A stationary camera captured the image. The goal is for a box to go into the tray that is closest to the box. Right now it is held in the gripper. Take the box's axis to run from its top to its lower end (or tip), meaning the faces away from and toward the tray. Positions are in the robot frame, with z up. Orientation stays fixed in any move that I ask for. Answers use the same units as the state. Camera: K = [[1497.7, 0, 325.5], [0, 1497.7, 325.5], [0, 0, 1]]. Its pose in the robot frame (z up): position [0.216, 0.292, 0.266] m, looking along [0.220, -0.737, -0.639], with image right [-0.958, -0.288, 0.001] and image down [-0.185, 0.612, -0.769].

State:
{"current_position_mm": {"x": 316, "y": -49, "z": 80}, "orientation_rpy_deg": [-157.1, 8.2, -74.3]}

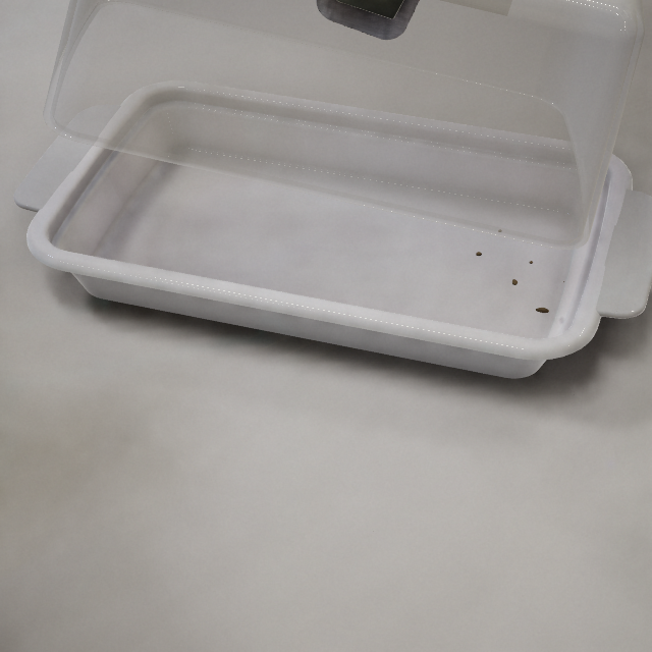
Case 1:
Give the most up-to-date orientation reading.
[-157.1, 8.2, -74.3]
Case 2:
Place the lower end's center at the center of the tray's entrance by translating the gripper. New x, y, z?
{"x": 312, "y": -47, "z": 55}
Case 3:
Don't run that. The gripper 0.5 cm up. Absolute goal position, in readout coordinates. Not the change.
{"x": 316, "y": -49, "z": 85}
